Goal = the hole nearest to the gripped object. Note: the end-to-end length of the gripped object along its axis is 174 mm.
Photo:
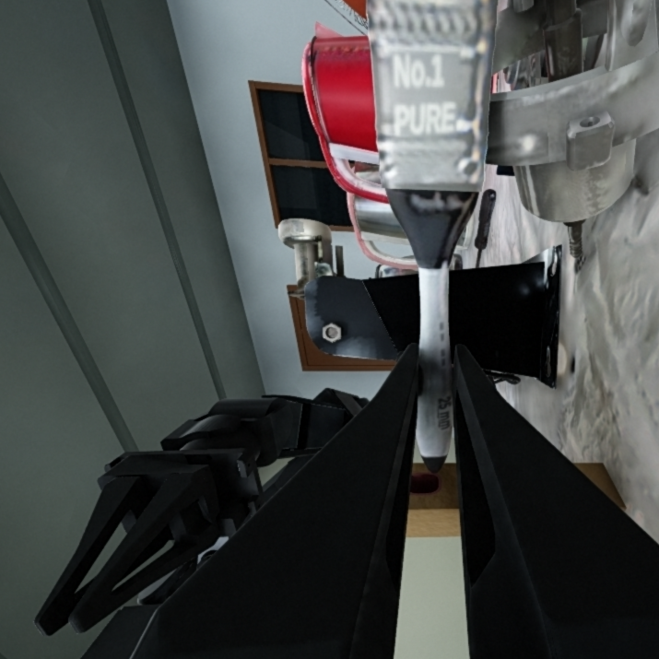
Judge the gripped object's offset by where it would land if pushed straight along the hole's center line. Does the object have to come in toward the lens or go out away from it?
in
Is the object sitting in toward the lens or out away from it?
out
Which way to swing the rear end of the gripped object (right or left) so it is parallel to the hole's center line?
right
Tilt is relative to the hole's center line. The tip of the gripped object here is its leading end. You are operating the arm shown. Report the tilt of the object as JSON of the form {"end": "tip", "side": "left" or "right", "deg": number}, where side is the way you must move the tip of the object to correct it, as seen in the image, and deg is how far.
{"end": "tip", "side": "left", "deg": 2}
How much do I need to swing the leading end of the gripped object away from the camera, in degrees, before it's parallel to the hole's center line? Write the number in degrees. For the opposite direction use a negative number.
0
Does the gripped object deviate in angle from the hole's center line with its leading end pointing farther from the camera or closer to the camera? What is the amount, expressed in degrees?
0°
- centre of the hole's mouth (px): [422, 483]
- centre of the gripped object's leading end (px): [434, 470]
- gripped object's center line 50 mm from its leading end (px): [431, 380]
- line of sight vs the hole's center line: 33°
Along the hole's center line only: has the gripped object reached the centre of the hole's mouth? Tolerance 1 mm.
no
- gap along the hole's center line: 3.6 mm
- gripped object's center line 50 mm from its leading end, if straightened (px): [436, 380]
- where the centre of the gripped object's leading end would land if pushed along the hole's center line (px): [434, 475]
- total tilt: 2°
